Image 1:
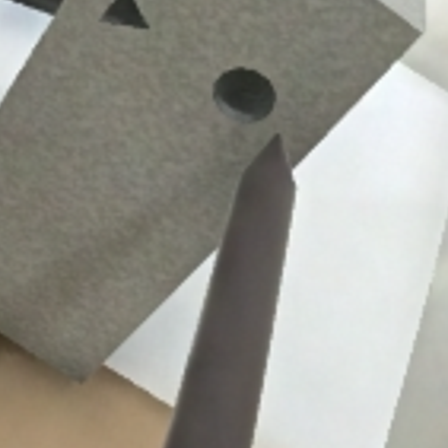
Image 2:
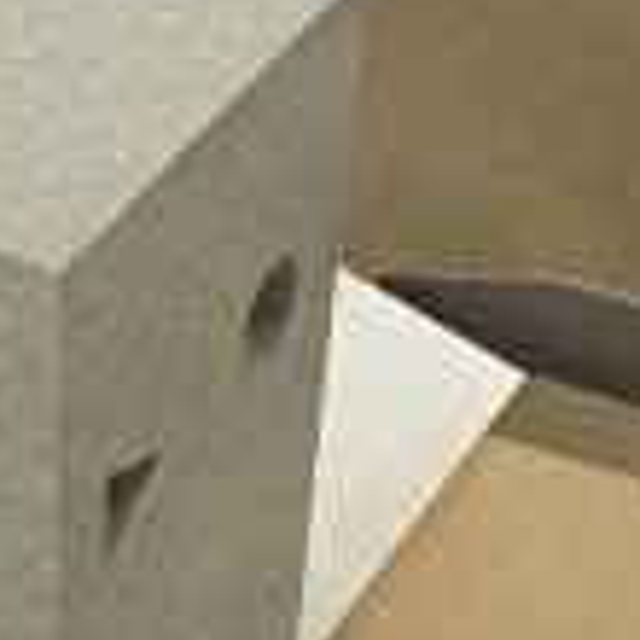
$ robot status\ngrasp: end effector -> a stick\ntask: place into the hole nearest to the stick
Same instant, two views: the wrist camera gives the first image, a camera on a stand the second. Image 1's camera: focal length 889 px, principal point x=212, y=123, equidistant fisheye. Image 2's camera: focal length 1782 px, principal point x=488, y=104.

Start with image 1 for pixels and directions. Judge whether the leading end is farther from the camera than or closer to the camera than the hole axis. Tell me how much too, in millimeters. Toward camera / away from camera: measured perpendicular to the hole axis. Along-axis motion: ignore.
Farther, 1 mm

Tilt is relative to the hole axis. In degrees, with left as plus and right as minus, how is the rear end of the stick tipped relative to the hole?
-2°

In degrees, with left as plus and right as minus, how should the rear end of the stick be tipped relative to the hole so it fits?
+2°

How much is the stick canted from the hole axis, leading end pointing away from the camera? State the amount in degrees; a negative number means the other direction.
3

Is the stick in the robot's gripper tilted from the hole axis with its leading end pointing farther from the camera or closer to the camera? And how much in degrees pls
Farther, 3°

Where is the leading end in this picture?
x=277, y=135

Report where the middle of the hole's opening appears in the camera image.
x=244, y=95

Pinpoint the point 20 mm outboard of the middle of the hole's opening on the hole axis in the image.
x=216, y=169

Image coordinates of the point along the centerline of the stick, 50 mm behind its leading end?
x=224, y=377

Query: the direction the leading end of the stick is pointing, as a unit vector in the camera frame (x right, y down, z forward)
[0.17, -0.48, 0.86]

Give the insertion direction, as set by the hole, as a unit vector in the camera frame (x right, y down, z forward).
[0.21, -0.52, 0.83]

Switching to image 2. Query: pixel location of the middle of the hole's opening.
x=269, y=315

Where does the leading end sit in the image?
x=374, y=280

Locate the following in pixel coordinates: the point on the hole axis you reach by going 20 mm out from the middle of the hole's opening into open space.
x=504, y=399

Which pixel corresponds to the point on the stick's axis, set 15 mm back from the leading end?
x=549, y=330

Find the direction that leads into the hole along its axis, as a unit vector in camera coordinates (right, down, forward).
[-0.93, -0.30, 0.23]

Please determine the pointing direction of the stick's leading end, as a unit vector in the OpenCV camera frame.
[-0.94, -0.24, 0.26]

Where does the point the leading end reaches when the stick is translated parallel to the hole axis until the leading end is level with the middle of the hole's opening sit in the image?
x=307, y=256

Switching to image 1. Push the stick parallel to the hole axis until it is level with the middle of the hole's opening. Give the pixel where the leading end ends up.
x=283, y=114

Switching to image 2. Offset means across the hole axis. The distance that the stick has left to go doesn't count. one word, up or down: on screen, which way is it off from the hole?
up

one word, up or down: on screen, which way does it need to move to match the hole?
down
